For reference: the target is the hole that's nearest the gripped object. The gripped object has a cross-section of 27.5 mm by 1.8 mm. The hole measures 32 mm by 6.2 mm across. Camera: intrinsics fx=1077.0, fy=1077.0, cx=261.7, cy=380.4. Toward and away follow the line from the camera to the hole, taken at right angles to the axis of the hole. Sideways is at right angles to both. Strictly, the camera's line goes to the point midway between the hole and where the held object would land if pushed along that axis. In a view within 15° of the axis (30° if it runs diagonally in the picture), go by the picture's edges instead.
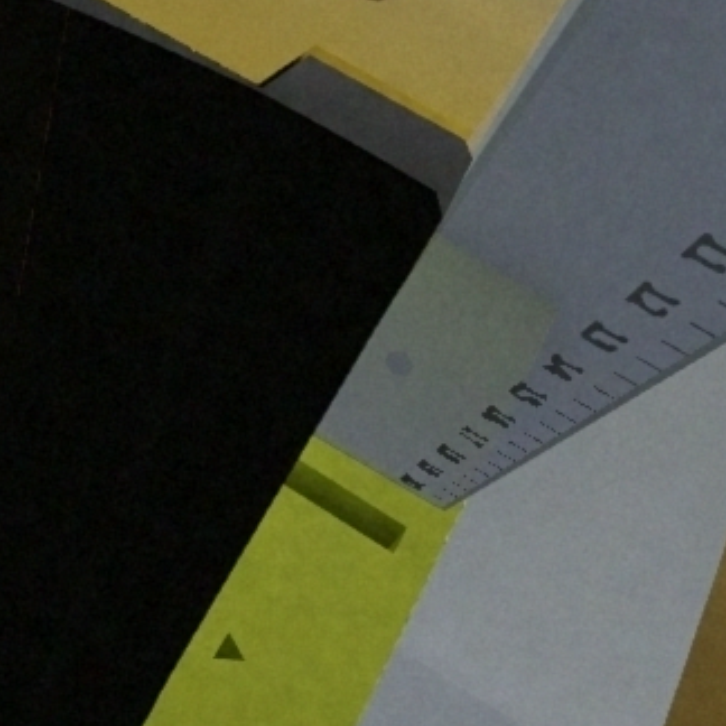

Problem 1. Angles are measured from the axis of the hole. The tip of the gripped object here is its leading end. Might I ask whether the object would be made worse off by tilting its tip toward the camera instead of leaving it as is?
No
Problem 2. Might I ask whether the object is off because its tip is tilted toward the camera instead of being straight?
No
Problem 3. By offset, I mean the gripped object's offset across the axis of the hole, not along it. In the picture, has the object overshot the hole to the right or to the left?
It has overshot to the right.
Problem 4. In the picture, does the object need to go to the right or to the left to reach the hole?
It needs to go to the left.
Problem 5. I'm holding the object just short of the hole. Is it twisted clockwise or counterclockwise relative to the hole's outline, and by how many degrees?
Counterclockwise, 2.7 degrees.
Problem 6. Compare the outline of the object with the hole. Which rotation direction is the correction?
Clockwise
